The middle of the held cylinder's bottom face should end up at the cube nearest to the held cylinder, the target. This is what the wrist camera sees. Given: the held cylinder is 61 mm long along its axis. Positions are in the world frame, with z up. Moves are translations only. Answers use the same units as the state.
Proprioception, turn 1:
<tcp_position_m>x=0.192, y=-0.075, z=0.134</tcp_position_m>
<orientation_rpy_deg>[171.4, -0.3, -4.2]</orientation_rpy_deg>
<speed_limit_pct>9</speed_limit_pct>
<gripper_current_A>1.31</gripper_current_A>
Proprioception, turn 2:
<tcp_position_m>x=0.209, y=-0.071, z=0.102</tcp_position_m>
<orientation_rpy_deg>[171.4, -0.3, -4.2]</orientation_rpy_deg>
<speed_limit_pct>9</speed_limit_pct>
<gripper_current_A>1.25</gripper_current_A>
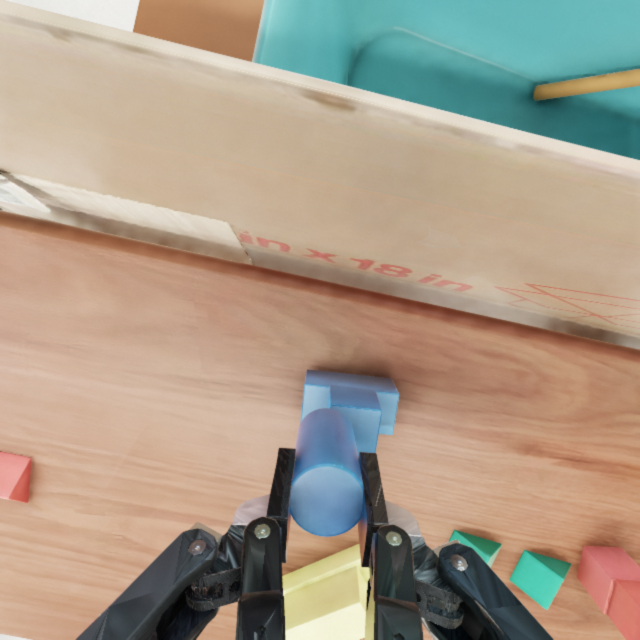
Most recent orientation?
[171.4, -0.3, -4.2]

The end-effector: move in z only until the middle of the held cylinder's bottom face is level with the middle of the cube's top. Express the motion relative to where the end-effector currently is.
x=0.000, y=0.000, z=-0.005

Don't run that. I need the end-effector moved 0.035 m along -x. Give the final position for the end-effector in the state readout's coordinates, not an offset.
x=0.174, y=-0.071, z=0.102
